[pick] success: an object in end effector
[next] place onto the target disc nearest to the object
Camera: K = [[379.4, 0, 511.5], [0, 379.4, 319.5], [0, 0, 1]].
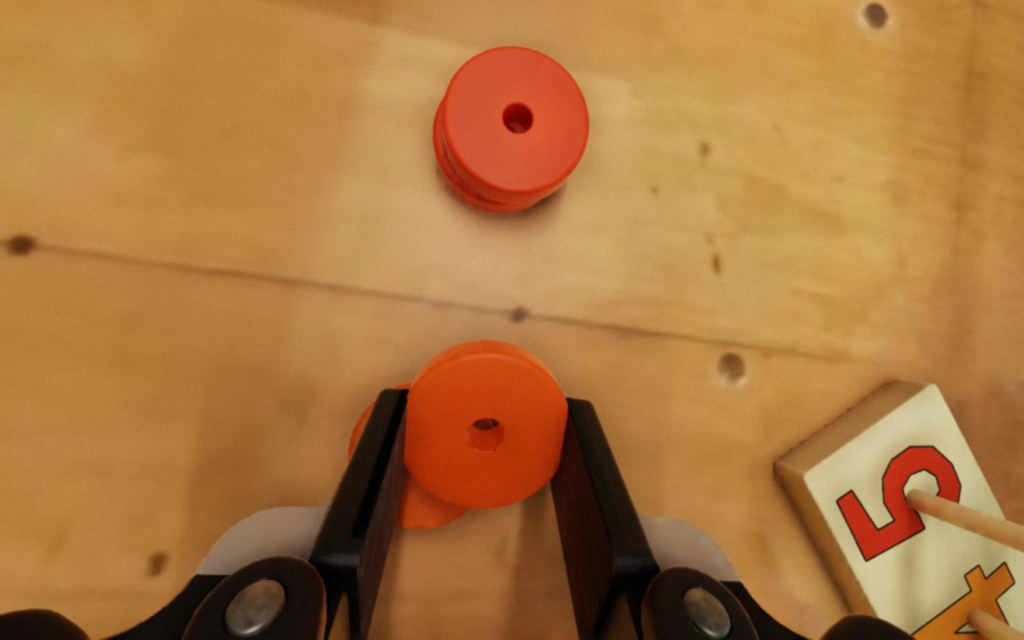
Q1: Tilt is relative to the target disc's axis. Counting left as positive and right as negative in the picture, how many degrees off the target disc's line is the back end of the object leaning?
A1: 2°
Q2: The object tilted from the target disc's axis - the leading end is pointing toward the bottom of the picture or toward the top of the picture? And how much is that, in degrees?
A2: 15° up
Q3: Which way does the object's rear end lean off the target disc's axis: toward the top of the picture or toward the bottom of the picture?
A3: down
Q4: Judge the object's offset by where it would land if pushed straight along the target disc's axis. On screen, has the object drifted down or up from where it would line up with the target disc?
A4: Up
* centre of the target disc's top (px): [423, 455]
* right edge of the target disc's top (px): [497, 452]
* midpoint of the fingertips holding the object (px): [484, 424]
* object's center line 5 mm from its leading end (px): [485, 425]
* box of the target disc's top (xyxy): [346, 381, 497, 530]
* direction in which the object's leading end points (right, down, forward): [-0.09, -0.23, 0.97]
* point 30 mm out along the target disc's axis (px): [406, 510]
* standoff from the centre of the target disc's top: 12.6 mm
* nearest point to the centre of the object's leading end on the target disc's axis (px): [418, 474]
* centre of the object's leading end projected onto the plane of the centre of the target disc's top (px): [482, 404]
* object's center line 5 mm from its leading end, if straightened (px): [486, 419]
